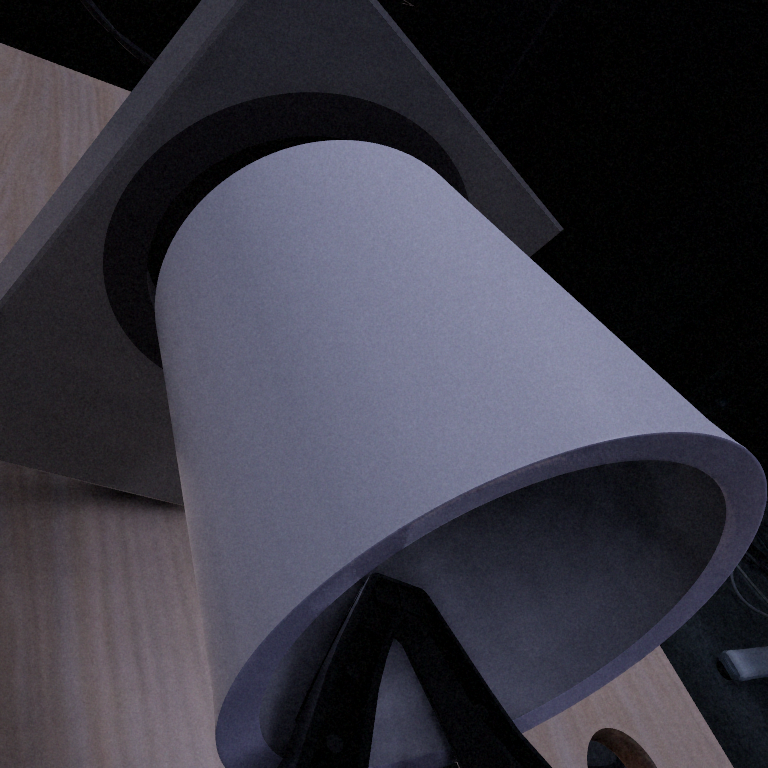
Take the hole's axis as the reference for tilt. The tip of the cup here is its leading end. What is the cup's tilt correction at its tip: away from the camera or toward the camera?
The tip needs 7° toward the camera.

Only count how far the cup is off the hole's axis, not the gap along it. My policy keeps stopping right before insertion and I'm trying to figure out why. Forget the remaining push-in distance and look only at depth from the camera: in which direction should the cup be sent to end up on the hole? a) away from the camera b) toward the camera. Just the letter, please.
a

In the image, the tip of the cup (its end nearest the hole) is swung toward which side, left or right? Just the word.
left

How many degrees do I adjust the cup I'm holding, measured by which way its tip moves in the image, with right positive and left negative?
5°

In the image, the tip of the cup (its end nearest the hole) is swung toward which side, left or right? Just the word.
left

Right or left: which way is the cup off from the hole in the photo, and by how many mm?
Right, 4 mm
